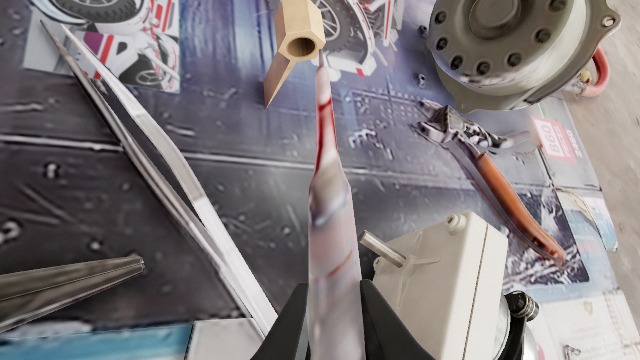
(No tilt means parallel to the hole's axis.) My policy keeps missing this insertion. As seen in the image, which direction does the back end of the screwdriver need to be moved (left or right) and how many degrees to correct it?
Right, 4 degrees
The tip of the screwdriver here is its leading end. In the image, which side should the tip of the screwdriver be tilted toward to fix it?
Left
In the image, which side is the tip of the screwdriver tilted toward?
Right
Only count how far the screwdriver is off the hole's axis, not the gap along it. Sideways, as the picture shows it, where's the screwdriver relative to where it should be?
Too far right
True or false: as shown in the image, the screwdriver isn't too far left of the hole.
True
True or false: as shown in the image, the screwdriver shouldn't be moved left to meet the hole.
False
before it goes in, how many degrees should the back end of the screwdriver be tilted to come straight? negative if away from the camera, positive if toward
-4°
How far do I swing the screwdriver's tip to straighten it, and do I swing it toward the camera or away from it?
4°, toward the camera
